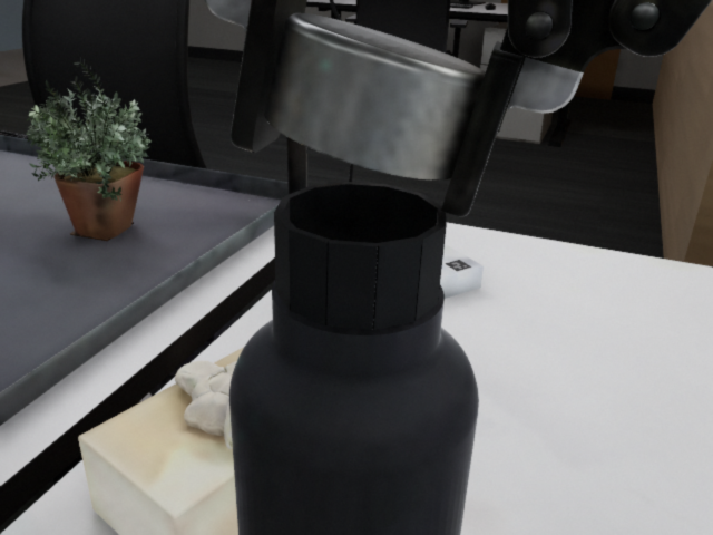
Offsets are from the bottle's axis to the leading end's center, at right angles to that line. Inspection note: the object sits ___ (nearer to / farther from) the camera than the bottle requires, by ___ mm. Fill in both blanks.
Farther from, 3.8 mm
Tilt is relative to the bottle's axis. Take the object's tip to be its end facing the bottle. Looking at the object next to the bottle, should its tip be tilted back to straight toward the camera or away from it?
Its tip should be tilted back away from the camera.
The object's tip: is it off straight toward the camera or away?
Toward, by 2°.
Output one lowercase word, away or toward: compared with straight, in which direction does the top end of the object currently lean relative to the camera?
away
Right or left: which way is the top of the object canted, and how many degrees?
Right, 14 degrees
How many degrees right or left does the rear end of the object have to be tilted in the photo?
14° left.
